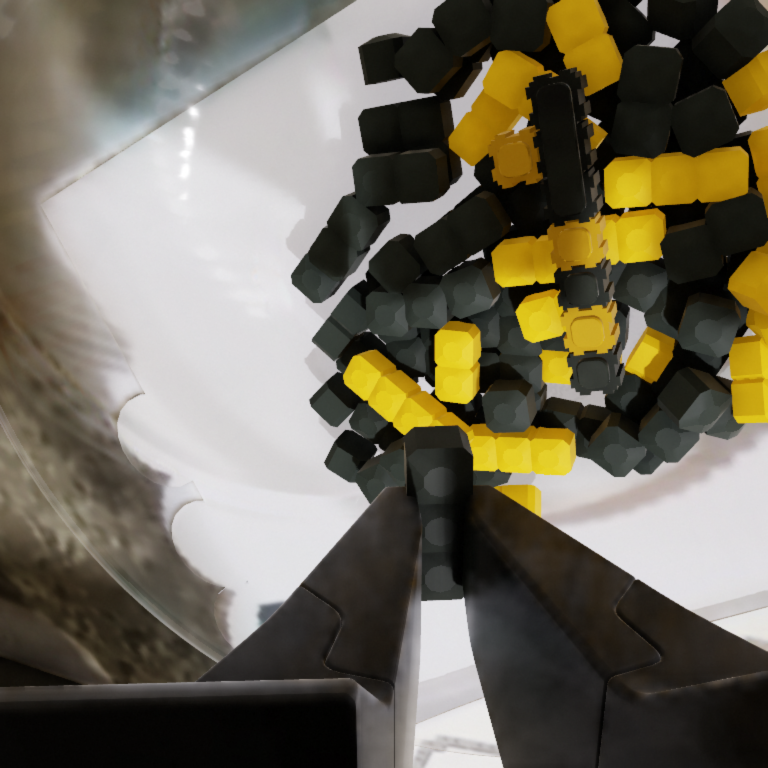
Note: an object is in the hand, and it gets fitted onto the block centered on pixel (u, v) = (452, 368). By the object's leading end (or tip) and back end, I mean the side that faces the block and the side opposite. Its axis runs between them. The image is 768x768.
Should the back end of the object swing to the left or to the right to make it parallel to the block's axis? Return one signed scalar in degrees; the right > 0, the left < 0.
-23

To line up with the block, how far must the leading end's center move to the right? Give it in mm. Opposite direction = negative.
-11

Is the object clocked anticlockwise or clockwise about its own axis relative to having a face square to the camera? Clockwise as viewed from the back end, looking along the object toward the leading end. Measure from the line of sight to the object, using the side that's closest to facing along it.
Clockwise

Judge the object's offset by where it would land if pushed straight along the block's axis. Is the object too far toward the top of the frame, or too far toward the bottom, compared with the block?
Too far toward the bottom

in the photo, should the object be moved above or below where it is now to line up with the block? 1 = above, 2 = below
1
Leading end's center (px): x=435, y=501
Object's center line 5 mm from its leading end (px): x=438, y=521
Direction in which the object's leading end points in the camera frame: [-0.03, -0.38, 0.92]
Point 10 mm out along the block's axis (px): x=435, y=388
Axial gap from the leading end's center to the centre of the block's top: 44 mm
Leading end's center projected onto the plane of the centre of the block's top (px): x=508, y=385
